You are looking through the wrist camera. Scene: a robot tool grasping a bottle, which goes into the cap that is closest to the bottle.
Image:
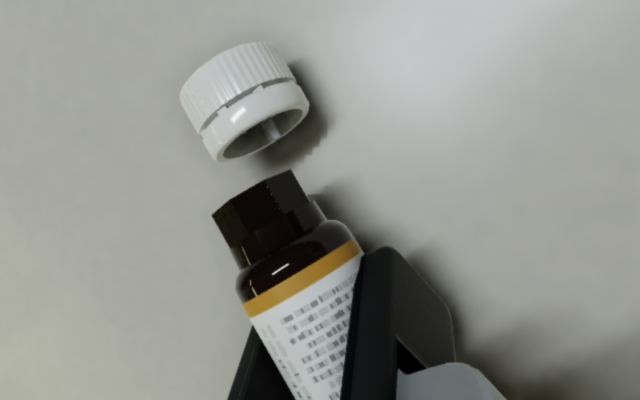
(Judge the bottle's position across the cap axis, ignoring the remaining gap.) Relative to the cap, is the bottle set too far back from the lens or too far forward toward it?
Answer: Too far forward toward the lens, 6.2 mm.

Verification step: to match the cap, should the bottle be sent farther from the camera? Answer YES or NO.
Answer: YES

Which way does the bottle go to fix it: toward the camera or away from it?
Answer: Away from the camera, 6.2 mm.

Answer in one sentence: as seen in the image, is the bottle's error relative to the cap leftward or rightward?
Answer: Its error is leftward.

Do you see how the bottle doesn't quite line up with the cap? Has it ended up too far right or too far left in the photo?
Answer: It's ended up too far left.
